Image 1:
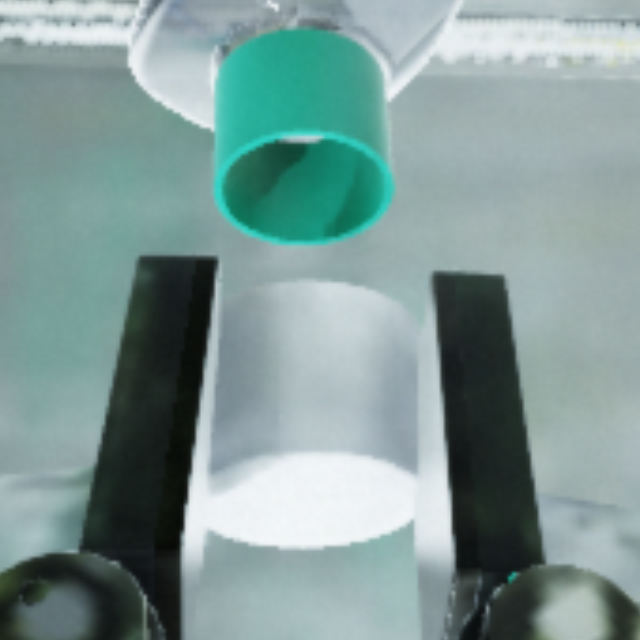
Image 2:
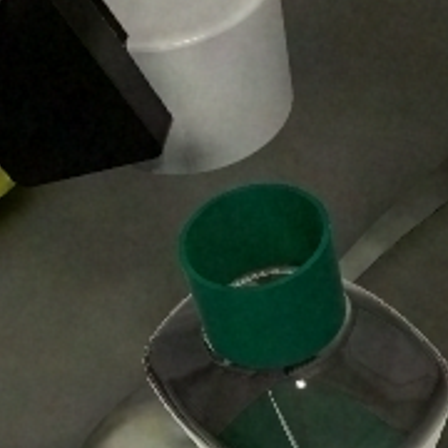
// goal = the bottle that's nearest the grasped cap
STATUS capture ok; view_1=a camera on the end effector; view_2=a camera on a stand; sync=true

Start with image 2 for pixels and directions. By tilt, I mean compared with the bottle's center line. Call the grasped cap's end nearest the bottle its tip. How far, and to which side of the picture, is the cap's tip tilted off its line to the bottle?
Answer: 4° to the left

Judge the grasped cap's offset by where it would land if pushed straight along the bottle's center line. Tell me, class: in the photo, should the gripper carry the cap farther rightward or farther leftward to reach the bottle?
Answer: It should carry it farther rightward.

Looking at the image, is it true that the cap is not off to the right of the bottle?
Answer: Yes

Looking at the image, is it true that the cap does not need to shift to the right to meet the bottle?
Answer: No

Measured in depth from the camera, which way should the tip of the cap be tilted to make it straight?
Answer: Toward the camera

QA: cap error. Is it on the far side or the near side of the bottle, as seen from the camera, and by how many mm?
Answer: Far side, 0.8 mm

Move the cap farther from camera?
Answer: No

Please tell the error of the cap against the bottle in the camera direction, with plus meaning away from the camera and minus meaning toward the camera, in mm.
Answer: +0.8 mm
